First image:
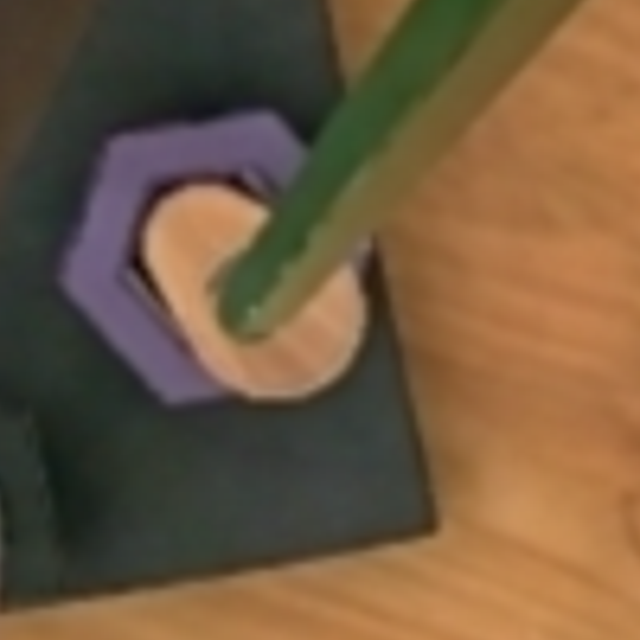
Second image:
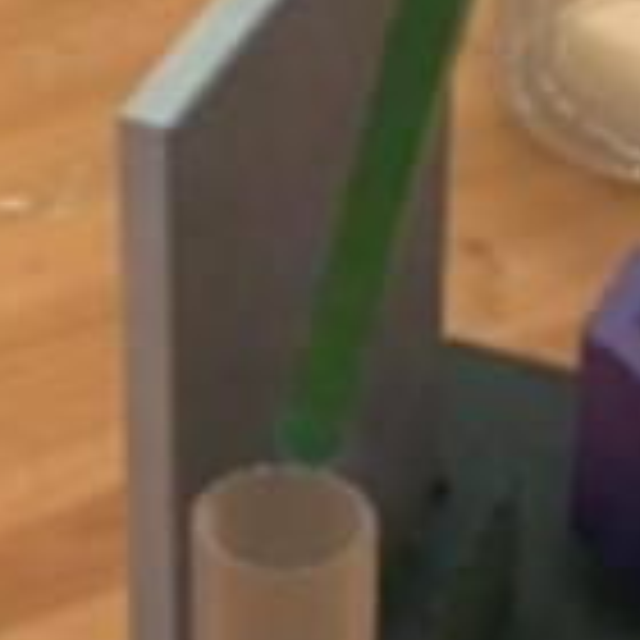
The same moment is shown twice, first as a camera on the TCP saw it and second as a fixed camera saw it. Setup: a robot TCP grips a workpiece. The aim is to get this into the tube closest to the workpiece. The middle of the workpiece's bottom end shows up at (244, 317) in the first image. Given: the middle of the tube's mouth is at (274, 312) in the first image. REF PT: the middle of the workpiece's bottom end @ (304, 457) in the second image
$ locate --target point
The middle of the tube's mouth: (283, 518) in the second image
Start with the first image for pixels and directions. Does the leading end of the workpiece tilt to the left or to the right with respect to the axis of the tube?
left
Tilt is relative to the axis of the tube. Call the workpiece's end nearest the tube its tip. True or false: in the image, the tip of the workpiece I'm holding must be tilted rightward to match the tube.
True
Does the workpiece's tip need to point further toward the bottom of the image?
No
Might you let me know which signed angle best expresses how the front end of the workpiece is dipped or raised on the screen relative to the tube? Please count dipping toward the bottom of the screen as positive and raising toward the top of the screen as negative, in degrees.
+14°
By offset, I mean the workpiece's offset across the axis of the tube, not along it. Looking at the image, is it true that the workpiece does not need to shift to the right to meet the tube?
No
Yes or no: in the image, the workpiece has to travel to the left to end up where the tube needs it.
No
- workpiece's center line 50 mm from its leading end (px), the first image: (357, 174)
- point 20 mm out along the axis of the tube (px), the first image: (305, 341)
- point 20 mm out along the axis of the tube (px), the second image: (285, 278)
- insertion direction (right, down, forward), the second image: [-0.09, 0.71, 0.70]
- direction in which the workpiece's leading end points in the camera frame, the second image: [-0.28, 0.57, 0.77]
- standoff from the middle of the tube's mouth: 3.7 mm
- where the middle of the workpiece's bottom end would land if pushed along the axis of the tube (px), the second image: (304, 500)
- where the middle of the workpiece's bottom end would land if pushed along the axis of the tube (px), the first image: (239, 312)
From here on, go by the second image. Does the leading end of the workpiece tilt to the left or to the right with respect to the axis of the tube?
left
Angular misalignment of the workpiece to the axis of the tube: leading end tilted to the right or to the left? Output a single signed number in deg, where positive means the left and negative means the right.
10
